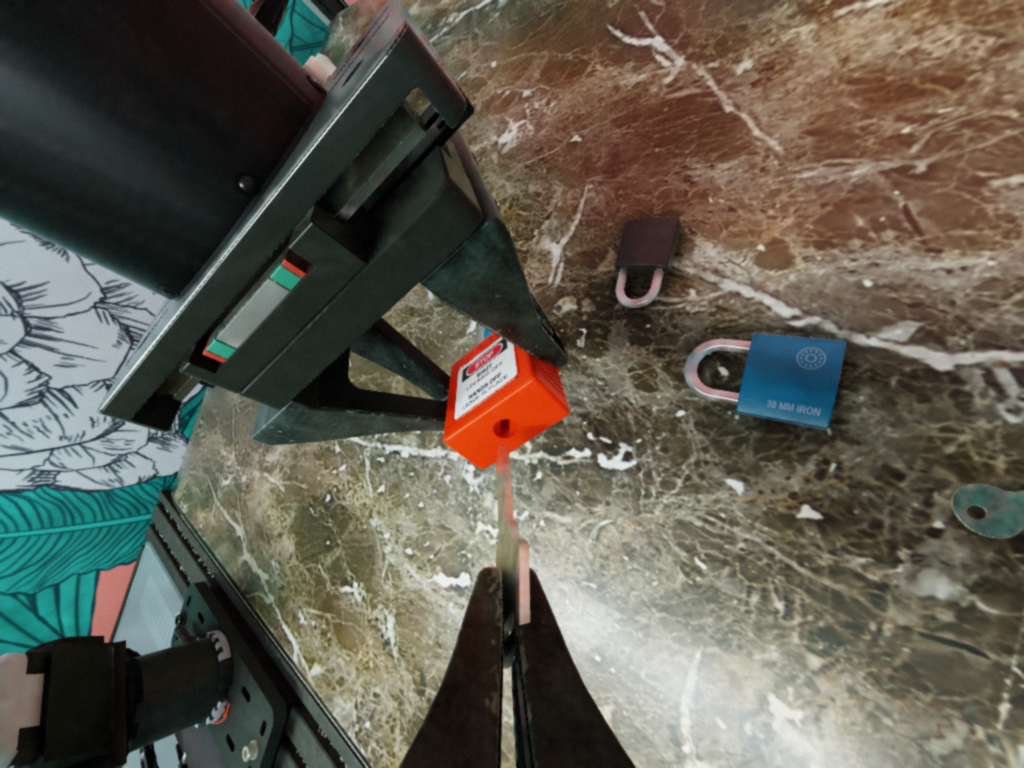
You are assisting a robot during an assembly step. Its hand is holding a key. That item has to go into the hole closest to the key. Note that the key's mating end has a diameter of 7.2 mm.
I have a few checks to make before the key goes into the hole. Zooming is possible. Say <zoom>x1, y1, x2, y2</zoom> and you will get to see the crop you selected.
<zoom>430, 370, 590, 530</zoom>
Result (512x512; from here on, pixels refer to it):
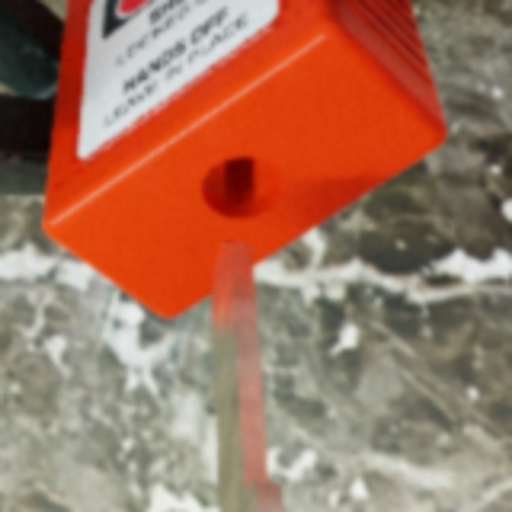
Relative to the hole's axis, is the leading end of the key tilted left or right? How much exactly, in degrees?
0 degrees
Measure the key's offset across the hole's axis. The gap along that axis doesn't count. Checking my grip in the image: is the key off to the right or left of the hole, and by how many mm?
Left, 2 mm
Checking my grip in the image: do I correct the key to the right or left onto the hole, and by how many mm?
Right, 2 mm
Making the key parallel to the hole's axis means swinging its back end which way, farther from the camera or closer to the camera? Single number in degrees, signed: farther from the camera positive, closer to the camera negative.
0
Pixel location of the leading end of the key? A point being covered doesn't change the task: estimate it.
[230, 250]
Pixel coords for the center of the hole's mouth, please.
[242, 188]
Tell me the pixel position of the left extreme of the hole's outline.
[200, 191]
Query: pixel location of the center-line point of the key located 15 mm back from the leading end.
[237, 375]
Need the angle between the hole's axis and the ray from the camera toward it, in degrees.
42
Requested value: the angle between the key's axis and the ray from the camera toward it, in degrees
45
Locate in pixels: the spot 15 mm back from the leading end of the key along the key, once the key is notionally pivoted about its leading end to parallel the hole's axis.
[238, 375]
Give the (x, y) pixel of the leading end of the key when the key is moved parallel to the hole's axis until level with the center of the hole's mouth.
[226, 188]
